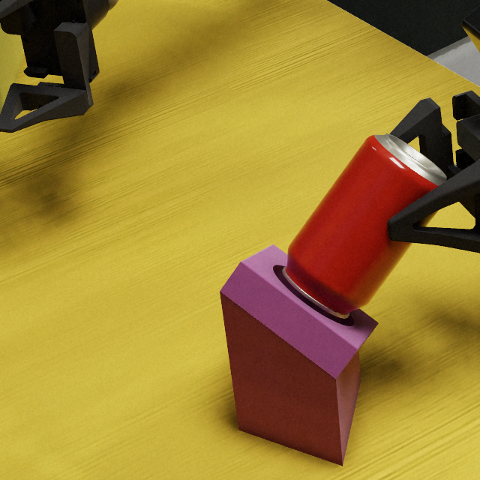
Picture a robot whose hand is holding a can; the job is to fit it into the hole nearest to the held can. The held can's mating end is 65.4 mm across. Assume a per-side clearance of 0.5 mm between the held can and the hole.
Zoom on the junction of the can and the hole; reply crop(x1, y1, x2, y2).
crop(190, 100, 480, 390)
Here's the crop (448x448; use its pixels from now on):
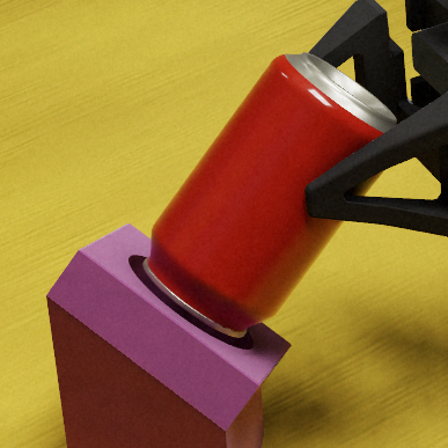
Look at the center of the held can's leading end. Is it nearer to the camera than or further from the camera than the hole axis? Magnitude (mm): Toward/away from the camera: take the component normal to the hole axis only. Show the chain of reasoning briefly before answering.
Leading end at (192, 300), hole at (191, 301)
Gap along the axis ≈ 2.3 mm
Pushed straight in, it lands at (189, 304)
Its miss has a component of 3.4 px nearer to the camera
Scale that way ≈ 0.53 px/mm
Offset = 3.4 / 0.53 = 6.4 mm
So: nearer, 6.4 mm
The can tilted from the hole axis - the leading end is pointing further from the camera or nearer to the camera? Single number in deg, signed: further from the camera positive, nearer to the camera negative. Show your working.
If it were straight, the can would be seen about 77° from end-on
It's seen about 77° from end-on
Its back end leans 77 - 77 = 0°
So: 0
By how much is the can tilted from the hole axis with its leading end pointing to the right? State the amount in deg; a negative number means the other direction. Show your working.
Leading end at (192, 300)
50 mm back along its center line: (260, 207)
If it were straight, that would be at (259, 207)
The difference has a component of 0.2 px to the right
At about 2.35 px/mm, that's 0.2 / 2.35 = 0.1 mm
Its back end leans asin(0.1 / 50) = 0° that way
So: 0
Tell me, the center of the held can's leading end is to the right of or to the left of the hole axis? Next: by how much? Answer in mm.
0.0 mm
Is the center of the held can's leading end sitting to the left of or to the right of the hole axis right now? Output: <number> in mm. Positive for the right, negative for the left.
0.0
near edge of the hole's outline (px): (180, 316)
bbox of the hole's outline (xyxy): [128, 255, 254, 349]
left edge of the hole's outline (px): (129, 256)
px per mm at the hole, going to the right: 2.3
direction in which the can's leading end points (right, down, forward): [-0.56, 0.80, 0.22]
